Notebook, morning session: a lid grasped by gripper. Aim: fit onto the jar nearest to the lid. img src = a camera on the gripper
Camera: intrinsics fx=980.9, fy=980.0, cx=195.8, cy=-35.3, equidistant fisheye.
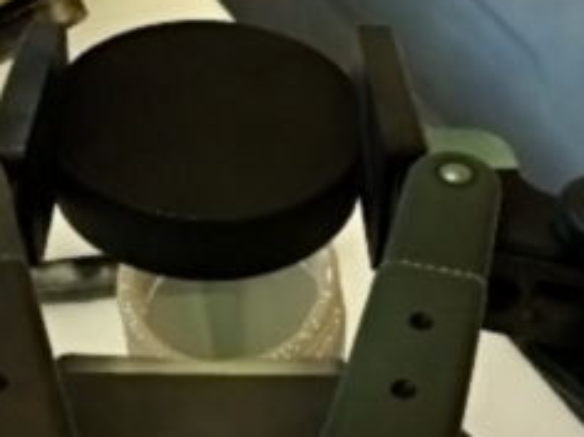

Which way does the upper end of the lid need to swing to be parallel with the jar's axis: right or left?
left
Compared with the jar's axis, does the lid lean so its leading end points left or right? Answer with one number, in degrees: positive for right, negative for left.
-9
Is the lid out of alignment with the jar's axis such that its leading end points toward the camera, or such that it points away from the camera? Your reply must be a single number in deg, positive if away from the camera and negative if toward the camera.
-11
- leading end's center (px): x=205, y=167
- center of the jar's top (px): x=226, y=275
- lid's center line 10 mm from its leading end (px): x=206, y=121
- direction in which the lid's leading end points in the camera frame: [-0.01, 0.86, 0.51]
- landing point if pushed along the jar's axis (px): x=226, y=275
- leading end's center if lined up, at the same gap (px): x=204, y=167
